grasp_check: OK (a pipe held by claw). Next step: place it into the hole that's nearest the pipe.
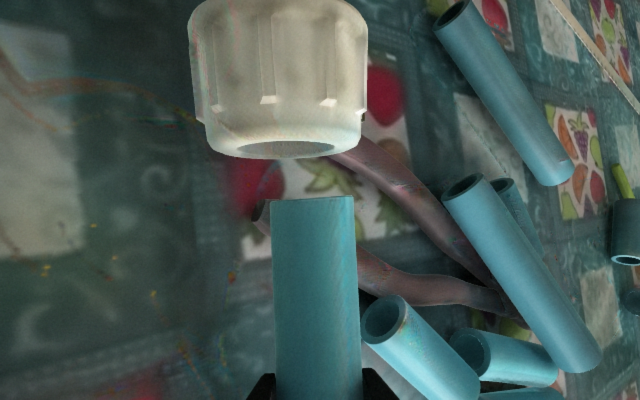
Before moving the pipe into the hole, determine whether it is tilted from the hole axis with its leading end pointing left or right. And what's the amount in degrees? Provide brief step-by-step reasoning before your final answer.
Leading end at (311, 196)
30 mm back along its center line: (316, 317)
If it were straight, that would be at (316, 317)
The difference has a component of 0.1 px left
At about 4.04 px/mm, that's 0.1 / 4.04 = 0.0 mm
Its back end leans asin(0.0 / 30) = 0° that way
So: 0°

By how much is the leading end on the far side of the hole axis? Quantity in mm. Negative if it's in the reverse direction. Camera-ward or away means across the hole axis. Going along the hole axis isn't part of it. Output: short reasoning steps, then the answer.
Leading end at (311, 196), hole at (286, 149)
Gap along the axis ≈ 10.9 mm
Pushed straight in, it lands at (309, 153)
Its miss has a component of 4.6 px to the far side
Scale that way ≈ 0.66 px/mm
Offset = 4.6 / 0.66 = 7.0 mm
So: 7.0

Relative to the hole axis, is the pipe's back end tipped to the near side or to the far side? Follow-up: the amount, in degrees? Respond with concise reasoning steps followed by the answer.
If it were straight, the pipe would be seen about 87° from end-on
It's seen about 86° from end-on
Its back end leans 87 - 86 = 1° to the near side, so its leading end points to the far side
So: Near side, 1°

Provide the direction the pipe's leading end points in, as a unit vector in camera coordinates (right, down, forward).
[-0.04, -1.00, 0.05]

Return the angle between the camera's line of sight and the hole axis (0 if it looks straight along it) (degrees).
81°

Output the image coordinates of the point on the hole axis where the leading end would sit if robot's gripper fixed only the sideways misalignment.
(288, 196)
